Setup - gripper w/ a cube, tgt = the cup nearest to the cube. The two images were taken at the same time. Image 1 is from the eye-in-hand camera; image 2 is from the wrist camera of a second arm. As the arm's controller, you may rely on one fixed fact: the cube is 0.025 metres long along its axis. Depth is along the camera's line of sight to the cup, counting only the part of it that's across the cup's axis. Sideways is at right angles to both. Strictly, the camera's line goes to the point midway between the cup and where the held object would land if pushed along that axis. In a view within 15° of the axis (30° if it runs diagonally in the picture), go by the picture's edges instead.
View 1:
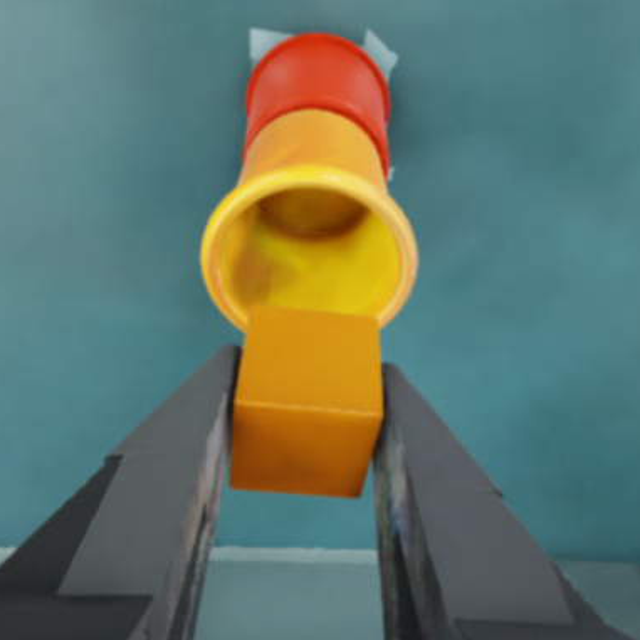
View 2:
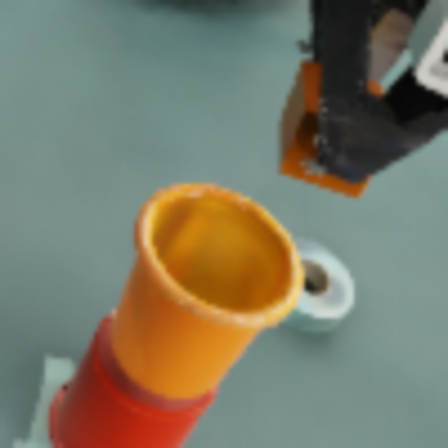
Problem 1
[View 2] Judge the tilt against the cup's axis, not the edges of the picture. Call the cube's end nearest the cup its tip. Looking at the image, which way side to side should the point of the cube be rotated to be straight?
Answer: Left
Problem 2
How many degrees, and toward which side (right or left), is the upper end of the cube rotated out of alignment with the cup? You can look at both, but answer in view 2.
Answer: 5° to the left
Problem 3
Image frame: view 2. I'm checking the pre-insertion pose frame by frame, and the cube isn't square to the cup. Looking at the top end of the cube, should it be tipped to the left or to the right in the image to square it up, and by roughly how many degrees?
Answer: To the right, about 5°
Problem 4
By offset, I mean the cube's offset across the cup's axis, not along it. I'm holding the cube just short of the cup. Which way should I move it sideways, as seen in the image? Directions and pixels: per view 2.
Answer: Left.
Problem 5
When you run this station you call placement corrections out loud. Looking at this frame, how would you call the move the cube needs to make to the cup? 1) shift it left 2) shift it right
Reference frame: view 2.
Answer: 1
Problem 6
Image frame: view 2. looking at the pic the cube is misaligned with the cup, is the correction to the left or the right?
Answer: to the left
